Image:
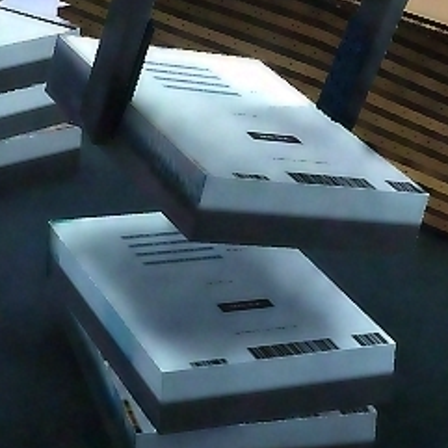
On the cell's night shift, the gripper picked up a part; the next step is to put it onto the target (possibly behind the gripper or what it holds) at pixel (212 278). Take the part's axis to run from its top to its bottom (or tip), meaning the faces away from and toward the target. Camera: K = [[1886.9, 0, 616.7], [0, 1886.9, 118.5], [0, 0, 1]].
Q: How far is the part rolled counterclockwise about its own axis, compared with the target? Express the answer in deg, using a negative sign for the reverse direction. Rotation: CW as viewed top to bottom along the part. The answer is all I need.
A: 4

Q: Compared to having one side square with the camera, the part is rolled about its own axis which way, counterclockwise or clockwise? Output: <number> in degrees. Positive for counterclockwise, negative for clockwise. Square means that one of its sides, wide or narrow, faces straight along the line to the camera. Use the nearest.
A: 27

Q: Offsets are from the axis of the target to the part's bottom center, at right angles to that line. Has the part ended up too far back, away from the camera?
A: No

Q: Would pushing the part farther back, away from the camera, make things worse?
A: No

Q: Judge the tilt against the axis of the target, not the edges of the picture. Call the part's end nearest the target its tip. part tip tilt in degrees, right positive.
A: -11

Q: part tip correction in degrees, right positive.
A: 11

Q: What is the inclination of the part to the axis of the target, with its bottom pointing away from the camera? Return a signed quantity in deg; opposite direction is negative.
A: -1

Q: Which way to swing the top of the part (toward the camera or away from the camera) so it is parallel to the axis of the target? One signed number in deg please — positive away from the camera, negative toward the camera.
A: -1
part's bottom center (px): (220, 169)
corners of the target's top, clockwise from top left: (46, 220), (252, 203), (397, 342), (161, 372)
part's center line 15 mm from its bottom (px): (229, 133)
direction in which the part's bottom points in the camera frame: [-0.28, 0.93, 0.22]
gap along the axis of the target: 45.7 mm
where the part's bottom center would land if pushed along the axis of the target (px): (214, 281)
